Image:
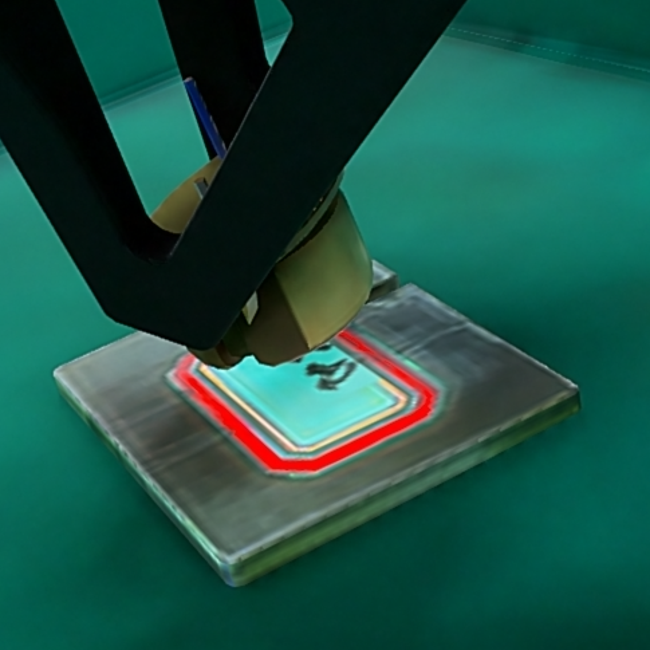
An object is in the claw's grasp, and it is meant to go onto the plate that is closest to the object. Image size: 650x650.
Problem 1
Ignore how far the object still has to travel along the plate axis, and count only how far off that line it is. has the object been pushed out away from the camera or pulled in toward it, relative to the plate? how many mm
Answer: pushed out away from the camera, 1.0 mm
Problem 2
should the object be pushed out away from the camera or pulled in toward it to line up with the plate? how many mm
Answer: pulled in toward the camera, 1.0 mm
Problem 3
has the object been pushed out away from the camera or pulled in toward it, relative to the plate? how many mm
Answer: pushed out away from the camera, 1.0 mm
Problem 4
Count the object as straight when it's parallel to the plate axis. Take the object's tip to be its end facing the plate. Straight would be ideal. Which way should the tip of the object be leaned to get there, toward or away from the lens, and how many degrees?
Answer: Toward the lens, 2°
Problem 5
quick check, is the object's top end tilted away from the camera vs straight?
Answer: no
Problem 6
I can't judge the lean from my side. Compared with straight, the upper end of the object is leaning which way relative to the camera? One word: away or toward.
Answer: toward
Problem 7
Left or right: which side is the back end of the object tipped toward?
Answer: Left
